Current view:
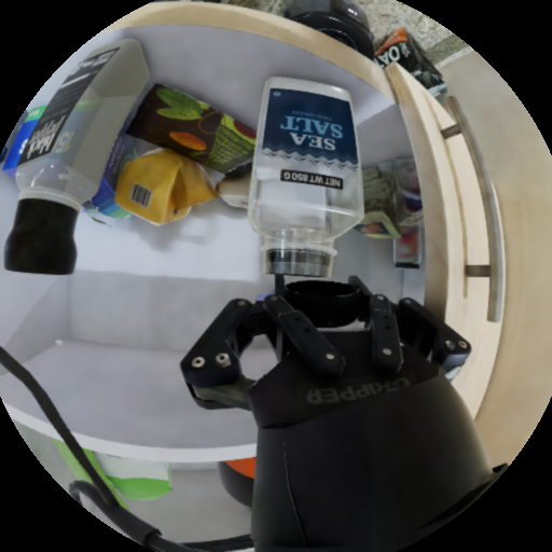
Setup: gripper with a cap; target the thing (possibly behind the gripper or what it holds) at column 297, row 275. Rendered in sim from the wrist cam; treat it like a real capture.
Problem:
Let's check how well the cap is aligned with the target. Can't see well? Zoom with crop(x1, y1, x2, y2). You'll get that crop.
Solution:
crop(210, 180, 430, 400)
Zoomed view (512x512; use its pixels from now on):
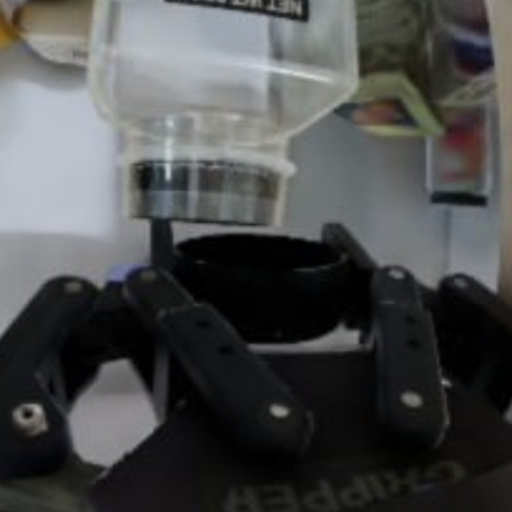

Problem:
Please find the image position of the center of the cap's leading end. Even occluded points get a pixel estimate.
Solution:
[259, 249]

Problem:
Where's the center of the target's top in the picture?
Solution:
[201, 221]

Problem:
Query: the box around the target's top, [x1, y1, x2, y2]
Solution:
[123, 216, 280, 226]

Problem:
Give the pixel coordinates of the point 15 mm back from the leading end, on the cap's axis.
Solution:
[256, 296]

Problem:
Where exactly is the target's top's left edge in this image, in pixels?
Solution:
[124, 217]

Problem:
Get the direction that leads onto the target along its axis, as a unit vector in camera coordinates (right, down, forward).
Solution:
[0.06, -1.00, 0.02]

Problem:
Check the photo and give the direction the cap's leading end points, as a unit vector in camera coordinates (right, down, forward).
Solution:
[0.01, -0.99, -0.16]

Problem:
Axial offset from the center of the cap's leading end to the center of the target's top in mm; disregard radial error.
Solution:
7.2 mm

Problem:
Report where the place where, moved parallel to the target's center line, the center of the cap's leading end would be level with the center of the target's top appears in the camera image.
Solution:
[261, 225]

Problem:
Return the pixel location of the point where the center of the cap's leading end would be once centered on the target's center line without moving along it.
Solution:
[200, 245]

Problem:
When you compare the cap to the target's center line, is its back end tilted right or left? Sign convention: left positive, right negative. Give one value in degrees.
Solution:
-1.3

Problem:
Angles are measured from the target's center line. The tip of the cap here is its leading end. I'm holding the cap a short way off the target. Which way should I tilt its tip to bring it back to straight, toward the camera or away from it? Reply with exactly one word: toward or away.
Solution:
away

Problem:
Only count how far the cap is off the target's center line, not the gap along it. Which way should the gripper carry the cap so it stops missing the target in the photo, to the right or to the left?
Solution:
It should carry it to the left.

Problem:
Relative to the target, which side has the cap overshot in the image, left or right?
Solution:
Right
